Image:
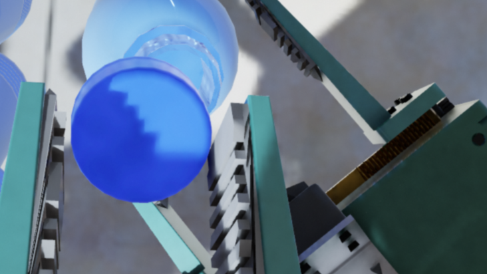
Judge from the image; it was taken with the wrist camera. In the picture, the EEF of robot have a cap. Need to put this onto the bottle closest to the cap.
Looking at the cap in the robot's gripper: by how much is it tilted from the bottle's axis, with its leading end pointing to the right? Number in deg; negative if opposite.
-1
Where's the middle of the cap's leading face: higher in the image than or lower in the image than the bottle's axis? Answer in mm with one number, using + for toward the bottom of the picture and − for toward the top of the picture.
+0.1
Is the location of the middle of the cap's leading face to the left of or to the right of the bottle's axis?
left
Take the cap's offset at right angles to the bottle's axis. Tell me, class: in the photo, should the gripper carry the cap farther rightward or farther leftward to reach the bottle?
It should carry it farther rightward.
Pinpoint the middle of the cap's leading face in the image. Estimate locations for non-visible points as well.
[139, 122]
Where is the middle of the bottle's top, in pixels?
[177, 87]
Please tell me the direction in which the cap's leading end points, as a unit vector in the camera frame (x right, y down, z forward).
[-0.15, -0.24, 0.96]
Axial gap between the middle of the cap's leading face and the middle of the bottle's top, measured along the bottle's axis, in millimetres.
Can't tell exactly from nearly end-on: roughly 22 to 40 mm. A side view would help.
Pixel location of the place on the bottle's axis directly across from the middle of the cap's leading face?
[192, 120]
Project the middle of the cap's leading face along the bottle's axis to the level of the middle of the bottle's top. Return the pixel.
[134, 88]
